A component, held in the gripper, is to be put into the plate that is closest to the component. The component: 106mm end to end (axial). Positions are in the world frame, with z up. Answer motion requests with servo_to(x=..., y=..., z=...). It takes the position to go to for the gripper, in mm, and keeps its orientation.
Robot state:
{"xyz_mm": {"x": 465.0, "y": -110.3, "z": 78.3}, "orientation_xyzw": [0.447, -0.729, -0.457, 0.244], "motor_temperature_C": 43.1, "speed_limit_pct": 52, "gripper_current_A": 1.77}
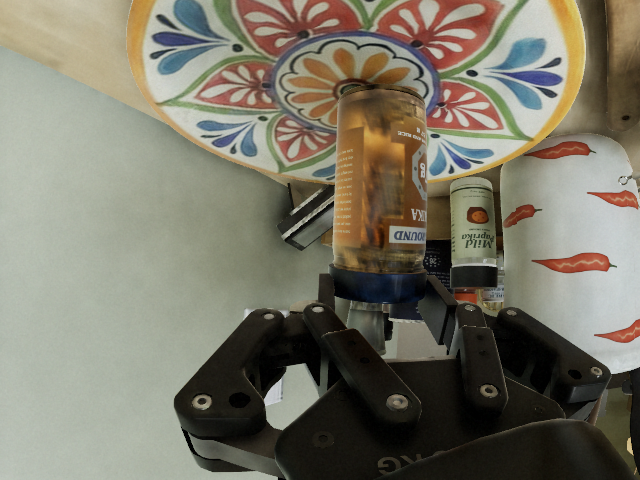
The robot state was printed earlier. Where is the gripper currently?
{"x": 465.0, "y": -110.3, "z": 78.3}

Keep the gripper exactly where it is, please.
servo_to(x=465.0, y=-110.3, z=78.3)

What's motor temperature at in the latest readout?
43.1 C
